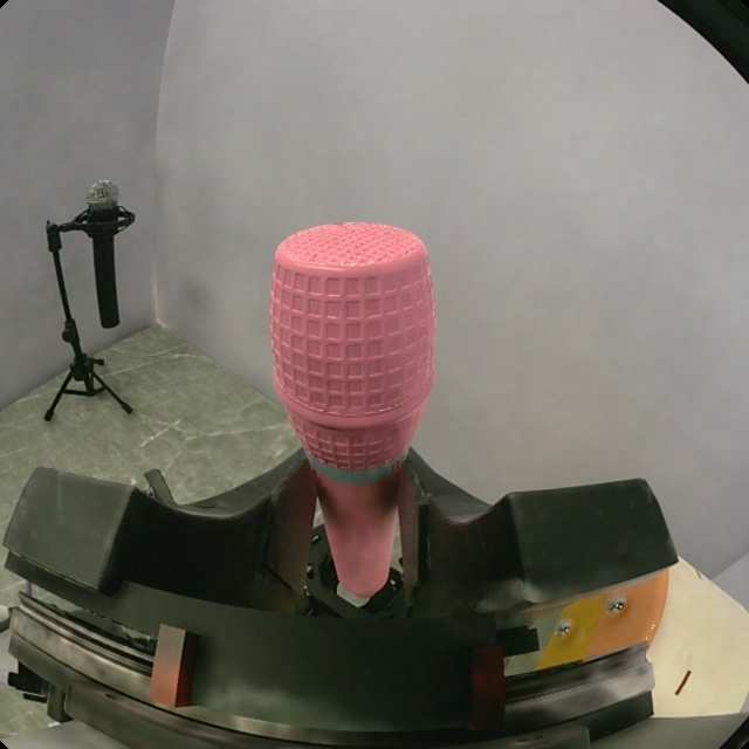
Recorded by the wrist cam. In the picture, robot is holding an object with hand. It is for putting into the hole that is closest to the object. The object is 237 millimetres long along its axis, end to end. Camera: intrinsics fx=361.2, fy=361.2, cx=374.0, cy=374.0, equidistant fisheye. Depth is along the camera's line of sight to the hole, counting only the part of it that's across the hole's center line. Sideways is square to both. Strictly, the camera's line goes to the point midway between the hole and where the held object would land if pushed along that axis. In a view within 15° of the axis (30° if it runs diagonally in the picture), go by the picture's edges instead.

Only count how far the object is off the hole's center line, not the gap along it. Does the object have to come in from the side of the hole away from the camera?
No
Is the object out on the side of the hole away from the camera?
No
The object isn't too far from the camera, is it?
No, it isn't.
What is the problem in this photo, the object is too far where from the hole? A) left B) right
B
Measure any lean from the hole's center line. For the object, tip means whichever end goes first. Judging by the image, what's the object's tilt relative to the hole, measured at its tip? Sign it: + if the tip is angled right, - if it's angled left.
10°
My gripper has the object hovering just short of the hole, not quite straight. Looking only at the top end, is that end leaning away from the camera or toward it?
Toward the camera.
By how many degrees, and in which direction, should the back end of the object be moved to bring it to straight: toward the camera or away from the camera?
6°, away from the camera
